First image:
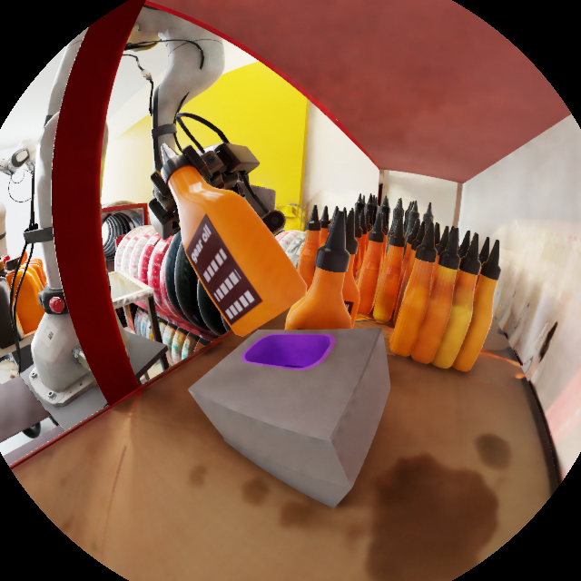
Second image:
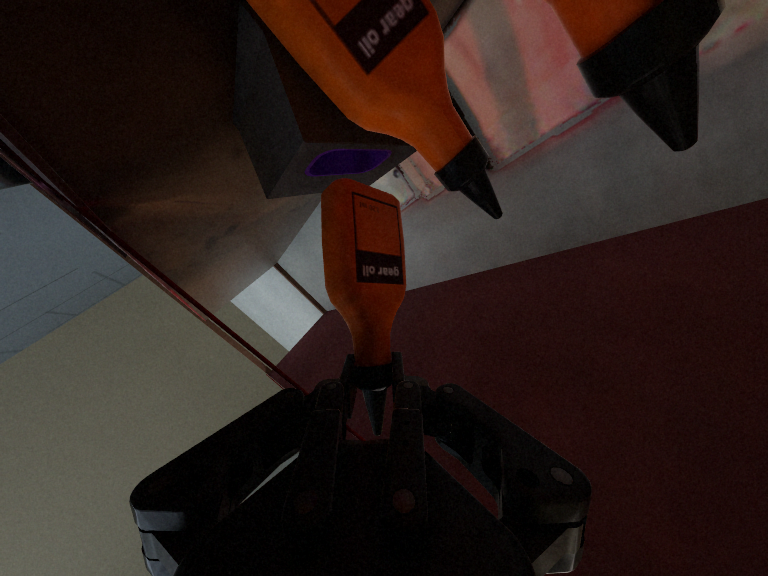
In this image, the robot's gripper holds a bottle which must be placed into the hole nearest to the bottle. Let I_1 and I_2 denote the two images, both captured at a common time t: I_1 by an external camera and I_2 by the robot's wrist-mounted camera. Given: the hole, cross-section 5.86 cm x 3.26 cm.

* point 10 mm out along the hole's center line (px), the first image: (279, 335)
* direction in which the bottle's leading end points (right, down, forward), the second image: [-0.07, -0.99, 0.13]
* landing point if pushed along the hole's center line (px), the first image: (285, 348)
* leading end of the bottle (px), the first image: (272, 317)
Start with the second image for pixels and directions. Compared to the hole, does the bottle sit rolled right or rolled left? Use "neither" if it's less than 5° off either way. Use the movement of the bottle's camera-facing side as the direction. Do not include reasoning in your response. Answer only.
neither
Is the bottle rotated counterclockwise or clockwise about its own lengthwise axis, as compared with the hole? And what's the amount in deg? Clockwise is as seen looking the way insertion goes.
clockwise, 1°
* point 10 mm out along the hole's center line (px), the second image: (355, 177)
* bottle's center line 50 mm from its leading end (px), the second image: (366, 263)
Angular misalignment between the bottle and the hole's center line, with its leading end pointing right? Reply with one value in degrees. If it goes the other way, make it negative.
14
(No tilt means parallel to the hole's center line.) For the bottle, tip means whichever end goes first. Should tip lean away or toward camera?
toward
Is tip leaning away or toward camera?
away
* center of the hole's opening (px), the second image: (350, 163)
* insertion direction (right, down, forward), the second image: [-0.33, -0.93, -0.15]
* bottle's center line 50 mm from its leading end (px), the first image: (226, 249)
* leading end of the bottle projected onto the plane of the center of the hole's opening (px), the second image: (350, 163)
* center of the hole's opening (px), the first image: (284, 348)
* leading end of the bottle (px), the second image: (362, 195)
